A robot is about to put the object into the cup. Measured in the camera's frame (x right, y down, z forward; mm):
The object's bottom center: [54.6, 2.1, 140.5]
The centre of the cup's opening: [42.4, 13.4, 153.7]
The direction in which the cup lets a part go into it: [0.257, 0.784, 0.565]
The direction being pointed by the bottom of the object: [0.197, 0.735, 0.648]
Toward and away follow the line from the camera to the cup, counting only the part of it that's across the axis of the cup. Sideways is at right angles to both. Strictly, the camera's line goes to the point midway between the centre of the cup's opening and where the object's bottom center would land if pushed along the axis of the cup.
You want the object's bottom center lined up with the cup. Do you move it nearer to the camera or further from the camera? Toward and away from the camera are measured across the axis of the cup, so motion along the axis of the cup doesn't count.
Further
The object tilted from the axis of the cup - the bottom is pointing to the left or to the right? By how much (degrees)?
4.5° left
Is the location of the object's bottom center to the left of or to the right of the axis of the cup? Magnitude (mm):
17 mm right
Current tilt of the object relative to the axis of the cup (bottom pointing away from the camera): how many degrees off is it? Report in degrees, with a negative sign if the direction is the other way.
4.7
